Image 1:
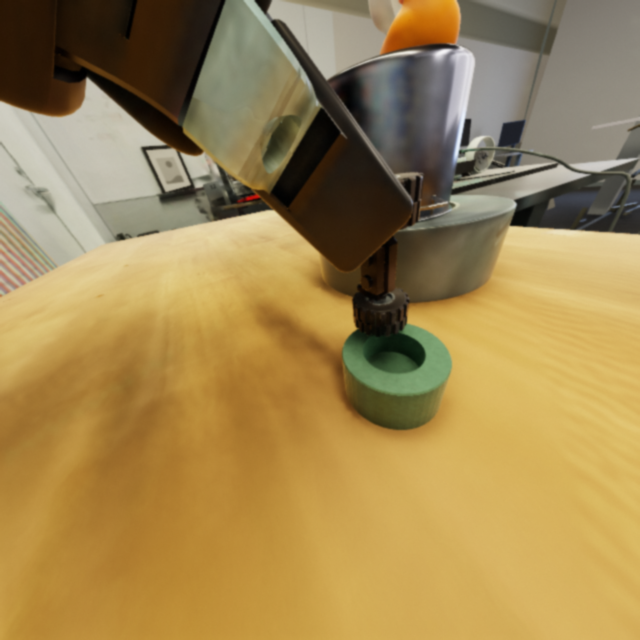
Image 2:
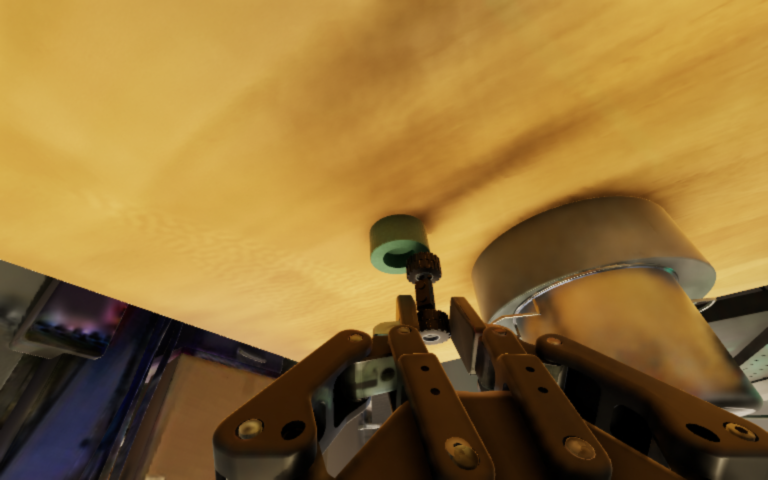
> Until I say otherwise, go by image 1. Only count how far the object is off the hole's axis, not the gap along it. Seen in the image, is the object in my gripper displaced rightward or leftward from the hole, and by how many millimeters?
Leftward, 5.5 mm

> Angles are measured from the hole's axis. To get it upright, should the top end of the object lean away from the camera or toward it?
away

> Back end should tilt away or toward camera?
away

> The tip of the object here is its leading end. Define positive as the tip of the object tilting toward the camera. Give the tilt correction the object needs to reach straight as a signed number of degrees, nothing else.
3

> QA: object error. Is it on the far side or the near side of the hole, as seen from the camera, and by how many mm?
Far side, 12.1 mm

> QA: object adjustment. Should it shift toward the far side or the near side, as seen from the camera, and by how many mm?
Near side, 12.1 mm

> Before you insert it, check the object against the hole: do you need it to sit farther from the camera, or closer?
Closer
